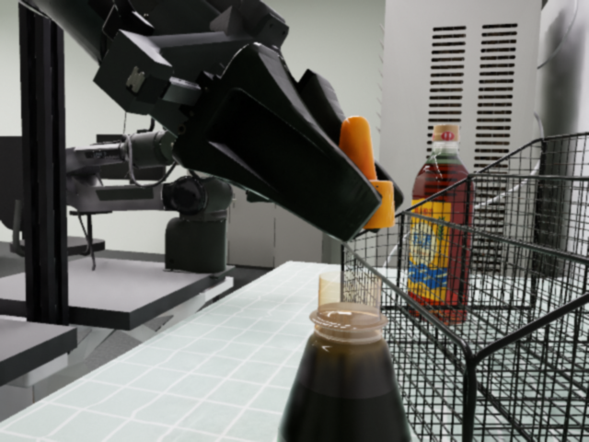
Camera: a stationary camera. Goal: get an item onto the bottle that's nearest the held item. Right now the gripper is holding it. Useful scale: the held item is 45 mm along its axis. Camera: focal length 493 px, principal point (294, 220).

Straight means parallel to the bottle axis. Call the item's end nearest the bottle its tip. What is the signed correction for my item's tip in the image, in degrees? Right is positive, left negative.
-3°
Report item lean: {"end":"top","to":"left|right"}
{"end":"top","to":"left"}
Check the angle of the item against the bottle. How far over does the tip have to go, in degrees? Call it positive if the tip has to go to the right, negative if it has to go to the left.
-3°
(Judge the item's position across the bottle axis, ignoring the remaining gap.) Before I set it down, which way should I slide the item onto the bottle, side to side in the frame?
Left
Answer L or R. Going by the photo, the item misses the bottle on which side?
R
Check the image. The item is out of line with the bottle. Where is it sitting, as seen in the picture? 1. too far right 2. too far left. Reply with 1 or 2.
1
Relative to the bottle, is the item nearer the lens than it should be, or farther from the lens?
Farther
